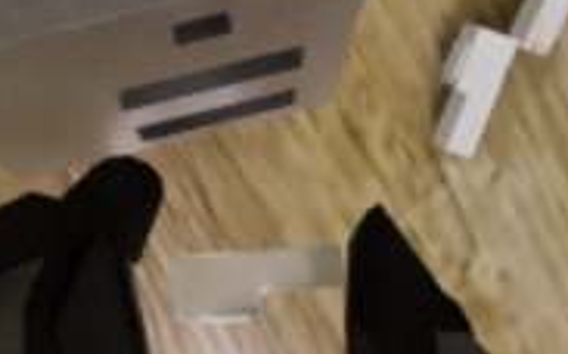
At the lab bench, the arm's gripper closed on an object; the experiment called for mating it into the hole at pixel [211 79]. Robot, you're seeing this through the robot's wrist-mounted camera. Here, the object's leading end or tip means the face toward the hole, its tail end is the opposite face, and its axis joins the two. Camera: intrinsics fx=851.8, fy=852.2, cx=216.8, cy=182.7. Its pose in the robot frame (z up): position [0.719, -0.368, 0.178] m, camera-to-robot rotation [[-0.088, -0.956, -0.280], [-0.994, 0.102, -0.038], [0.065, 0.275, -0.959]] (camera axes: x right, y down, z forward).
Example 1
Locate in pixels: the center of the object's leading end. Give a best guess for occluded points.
(253, 250)
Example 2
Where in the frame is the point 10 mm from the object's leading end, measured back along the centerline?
(259, 315)
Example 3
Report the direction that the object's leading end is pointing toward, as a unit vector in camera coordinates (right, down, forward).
[-0.09, -1.00, 0.02]
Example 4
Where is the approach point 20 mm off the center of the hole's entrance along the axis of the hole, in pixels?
(245, 216)
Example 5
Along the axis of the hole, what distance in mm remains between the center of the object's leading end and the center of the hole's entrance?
23.3 mm
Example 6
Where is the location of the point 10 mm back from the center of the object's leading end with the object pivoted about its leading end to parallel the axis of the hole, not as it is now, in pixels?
(269, 314)
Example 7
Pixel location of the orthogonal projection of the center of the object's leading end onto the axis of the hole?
(251, 239)
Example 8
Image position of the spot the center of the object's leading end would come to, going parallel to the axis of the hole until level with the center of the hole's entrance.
(217, 108)
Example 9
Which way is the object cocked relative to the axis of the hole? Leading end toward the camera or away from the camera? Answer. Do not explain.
Toward
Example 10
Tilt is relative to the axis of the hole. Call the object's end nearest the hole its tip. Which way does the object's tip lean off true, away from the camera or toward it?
Toward
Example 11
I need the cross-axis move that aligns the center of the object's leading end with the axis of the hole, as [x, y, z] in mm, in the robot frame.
[6.8, 1.2, 13.6]
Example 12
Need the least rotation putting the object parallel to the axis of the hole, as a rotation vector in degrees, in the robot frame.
[3, 10, 8]
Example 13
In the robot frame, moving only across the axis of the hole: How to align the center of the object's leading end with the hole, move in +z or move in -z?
+z
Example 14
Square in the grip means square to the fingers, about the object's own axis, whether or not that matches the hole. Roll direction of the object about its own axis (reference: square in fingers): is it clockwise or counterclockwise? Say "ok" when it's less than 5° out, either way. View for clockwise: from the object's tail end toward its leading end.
ok
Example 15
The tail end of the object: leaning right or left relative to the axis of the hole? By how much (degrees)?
9° left
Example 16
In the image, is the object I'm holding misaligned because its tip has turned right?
Yes
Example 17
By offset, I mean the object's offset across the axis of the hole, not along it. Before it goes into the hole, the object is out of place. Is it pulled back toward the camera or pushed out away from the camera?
Pushed out
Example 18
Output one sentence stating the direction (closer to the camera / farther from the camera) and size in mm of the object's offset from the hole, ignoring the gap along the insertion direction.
The object is 15.3 mm farther from the camera.
